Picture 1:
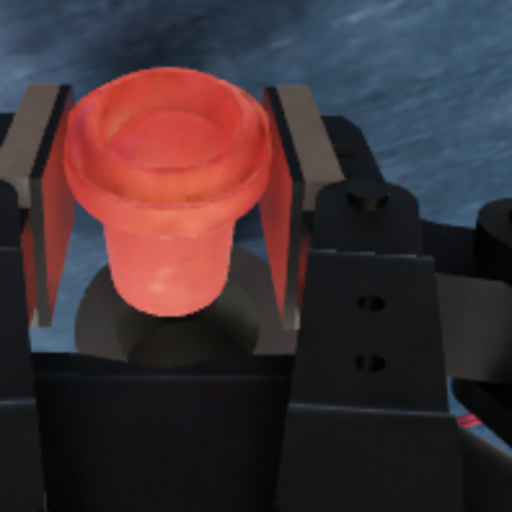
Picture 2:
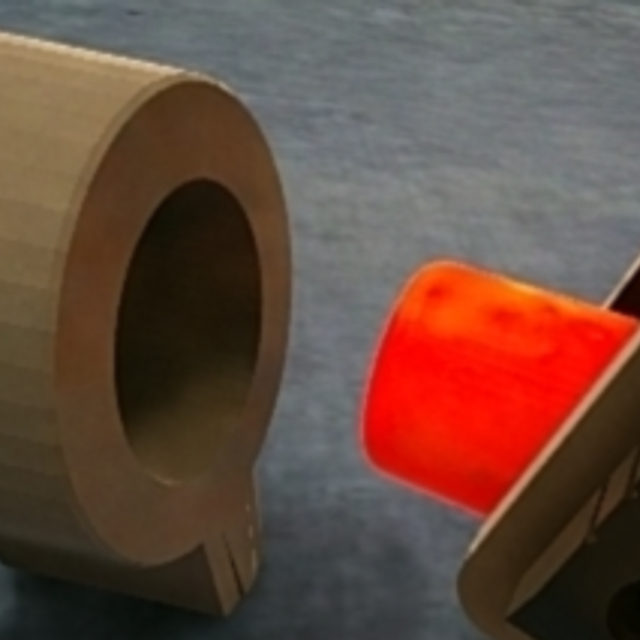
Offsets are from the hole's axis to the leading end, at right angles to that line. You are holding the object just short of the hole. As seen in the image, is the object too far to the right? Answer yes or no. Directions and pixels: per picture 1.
No
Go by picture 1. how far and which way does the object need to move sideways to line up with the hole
3.1 mm right
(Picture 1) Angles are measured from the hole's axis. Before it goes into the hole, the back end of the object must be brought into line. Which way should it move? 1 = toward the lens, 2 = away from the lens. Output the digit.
1
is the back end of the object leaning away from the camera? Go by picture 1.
yes
